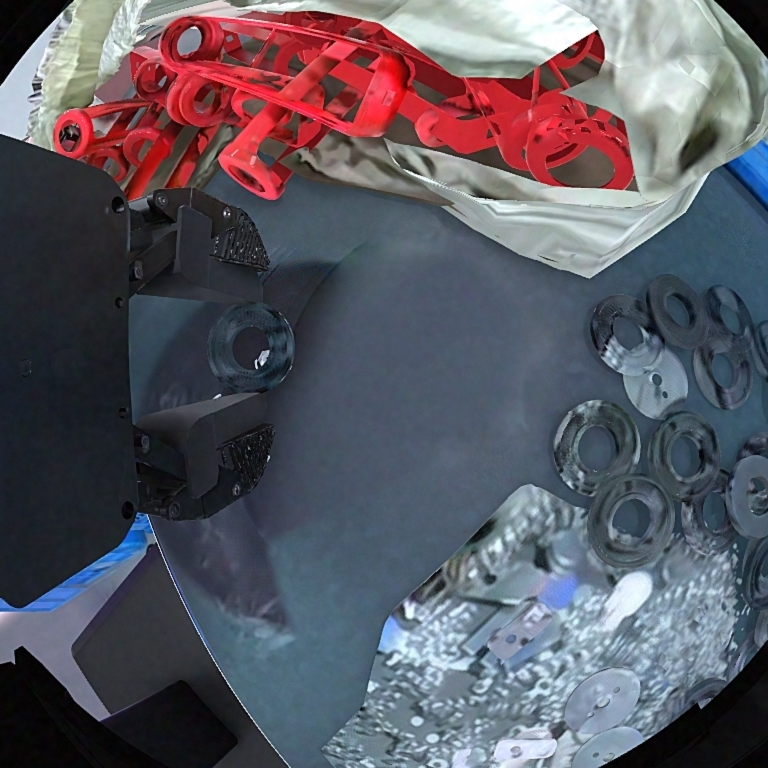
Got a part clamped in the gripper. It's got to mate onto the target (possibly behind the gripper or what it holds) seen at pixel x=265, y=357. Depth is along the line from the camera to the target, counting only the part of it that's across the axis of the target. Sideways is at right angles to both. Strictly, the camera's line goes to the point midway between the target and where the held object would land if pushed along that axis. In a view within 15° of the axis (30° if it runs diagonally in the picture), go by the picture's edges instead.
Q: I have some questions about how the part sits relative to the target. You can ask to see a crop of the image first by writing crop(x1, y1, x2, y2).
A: crop(210, 280, 340, 410)
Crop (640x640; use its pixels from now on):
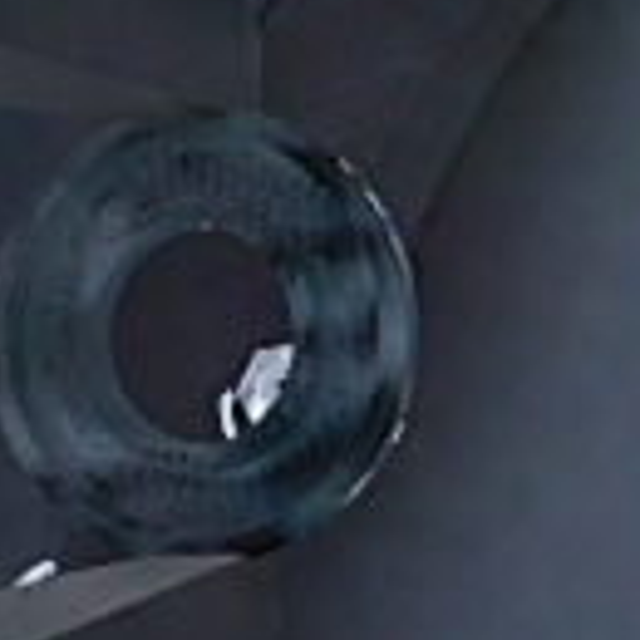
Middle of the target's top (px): (275, 381)
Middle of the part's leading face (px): (207, 336)
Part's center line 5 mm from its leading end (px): (189, 335)
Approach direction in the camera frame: [0.17, 0.27, 0.95]
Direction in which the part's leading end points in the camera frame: [0.02, -0.09, 1.00]
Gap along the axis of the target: 10.7 mm
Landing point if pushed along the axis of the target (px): (252, 370)
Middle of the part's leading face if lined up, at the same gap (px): (230, 347)
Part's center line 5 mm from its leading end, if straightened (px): (184, 318)

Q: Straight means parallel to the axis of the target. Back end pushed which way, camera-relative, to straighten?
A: Away from the camera.

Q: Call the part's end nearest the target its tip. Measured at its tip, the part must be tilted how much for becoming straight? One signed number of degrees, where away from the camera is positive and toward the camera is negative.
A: -19°

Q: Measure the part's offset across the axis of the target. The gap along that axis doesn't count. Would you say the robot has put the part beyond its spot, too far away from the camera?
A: Yes

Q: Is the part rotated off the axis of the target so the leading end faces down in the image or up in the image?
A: Up
